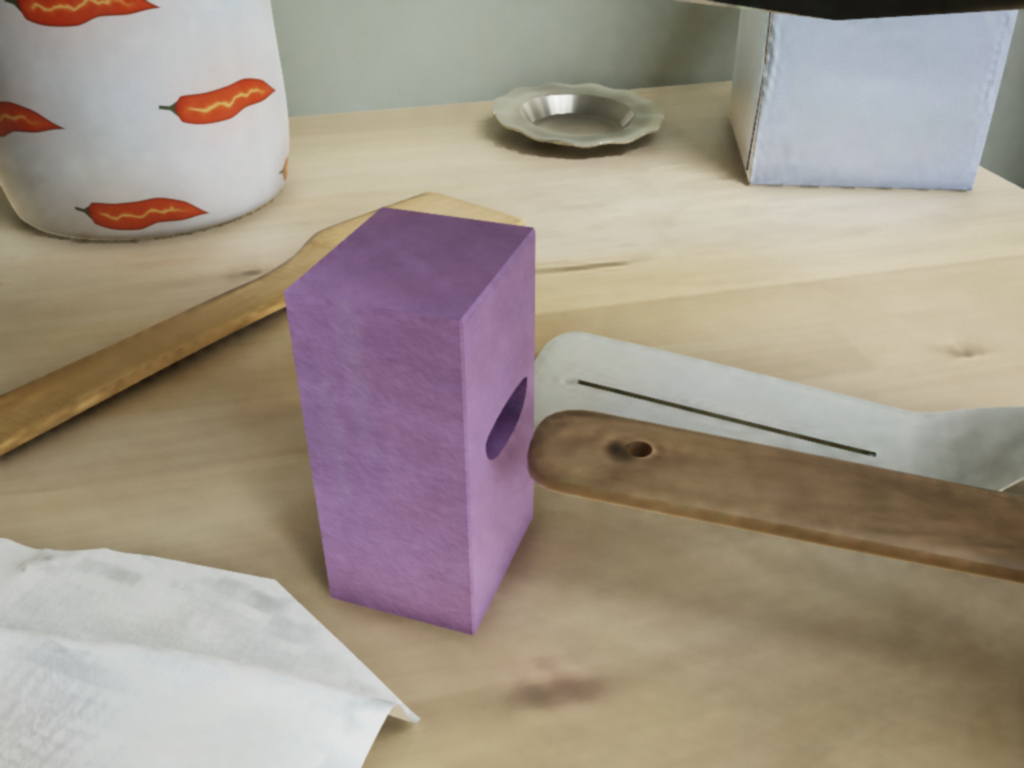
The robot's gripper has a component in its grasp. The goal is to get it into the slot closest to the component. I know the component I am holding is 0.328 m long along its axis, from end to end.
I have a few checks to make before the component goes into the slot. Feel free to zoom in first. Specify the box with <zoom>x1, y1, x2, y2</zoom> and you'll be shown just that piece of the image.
<zoom>360, 90, 950, 680</zoom>
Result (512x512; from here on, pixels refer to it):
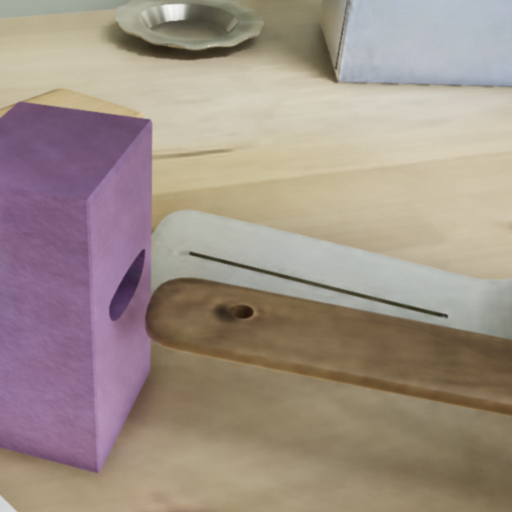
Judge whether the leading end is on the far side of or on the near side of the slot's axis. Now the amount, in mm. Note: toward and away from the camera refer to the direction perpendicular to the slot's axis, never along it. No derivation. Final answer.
2.6 mm to the near side
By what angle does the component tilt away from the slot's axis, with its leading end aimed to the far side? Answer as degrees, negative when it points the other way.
-1
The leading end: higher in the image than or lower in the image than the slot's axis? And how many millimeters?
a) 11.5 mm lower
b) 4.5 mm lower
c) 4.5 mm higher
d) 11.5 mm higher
b
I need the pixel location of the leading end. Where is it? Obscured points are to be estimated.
(151, 309)
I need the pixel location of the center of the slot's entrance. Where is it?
(128, 287)
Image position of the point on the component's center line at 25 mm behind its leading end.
(243, 328)
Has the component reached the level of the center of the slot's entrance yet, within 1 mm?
no
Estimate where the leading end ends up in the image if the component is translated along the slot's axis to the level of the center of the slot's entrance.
(122, 303)
